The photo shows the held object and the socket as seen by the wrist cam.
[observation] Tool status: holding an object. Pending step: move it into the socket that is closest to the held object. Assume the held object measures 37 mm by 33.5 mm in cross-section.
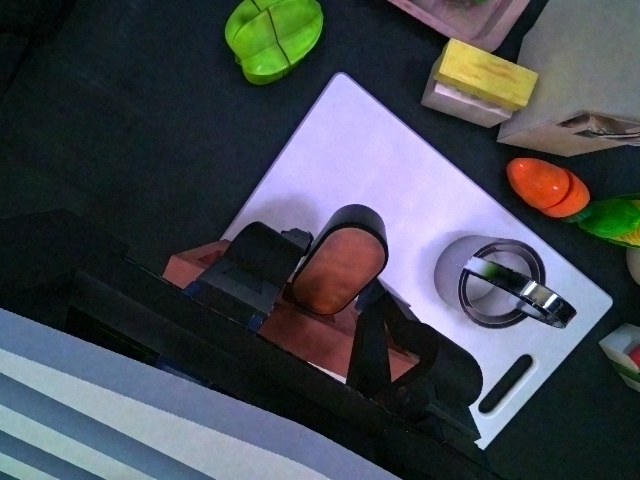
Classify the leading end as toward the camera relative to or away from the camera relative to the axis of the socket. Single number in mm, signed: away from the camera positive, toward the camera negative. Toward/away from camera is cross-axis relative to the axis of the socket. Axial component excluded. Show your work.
Leading end at [311, 292], socket at [309, 300]
Gap along the axis ≈ 6.7 mm
Pushed straight in, it lands at [307, 301]
Its miss has a component of 1.5 px toward the camera
Scale that way ≈ 0.51 px/mm
Offset = 1.5 / 0.51 = 2.9 mm
Answer: -2.9
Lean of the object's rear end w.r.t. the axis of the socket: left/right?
right
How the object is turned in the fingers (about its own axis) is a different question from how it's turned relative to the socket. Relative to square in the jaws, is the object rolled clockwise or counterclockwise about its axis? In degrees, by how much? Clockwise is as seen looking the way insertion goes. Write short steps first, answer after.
Across its leading end, its midline runs from [302, 286] to [320, 298]
Square in the fingers, that would run from [302, 287] to [320, 298]
So it's rolled about 1° clockwise
Answer: clockwise, 1 degree
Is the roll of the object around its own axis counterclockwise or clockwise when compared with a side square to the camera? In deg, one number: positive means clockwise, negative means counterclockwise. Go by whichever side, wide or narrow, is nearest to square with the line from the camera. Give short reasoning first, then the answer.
Across its leading end, its midline runs from [302, 286] to [320, 298]
Square to the camera, that would run from [303, 285] to [319, 300]
So it's rolled about 14° counterclockwise
Answer: -14
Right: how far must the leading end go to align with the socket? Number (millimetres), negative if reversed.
0.9
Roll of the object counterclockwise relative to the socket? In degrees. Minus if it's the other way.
-3
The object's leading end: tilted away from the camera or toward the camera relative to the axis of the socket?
away
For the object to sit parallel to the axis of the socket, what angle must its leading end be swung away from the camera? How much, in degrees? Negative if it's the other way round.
-23
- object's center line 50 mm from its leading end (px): [353, 242]
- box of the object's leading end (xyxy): [294, 273, 325, 316]
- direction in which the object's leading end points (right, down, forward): [-0.51, 0.71, 0.48]
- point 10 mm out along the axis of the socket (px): [315, 288]
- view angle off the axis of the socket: 70 degrees
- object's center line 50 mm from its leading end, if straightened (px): [344, 229]
